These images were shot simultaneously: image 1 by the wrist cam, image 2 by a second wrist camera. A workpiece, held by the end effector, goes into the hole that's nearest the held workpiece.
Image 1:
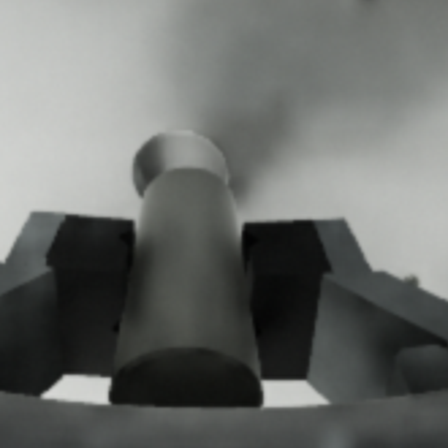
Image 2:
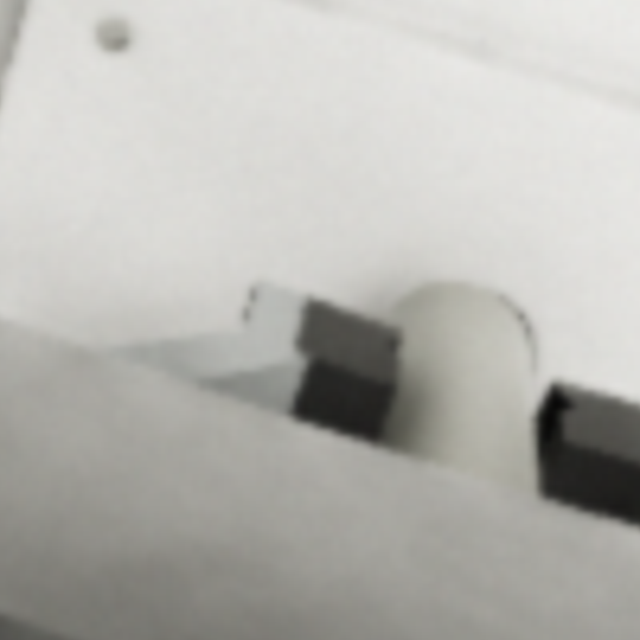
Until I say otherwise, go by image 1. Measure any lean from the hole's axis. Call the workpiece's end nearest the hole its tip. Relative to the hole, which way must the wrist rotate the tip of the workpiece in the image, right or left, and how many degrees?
Right, 4.6 degrees

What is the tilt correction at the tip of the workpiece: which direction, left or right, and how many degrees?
Right, 4.6°

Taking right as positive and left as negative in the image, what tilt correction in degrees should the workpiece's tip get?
4.6°

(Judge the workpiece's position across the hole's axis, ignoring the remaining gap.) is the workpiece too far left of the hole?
no

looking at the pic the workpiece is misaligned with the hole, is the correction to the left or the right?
to the left

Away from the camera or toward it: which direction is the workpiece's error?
Away from the camera.

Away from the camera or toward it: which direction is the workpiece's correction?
Toward the camera.

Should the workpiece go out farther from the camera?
No
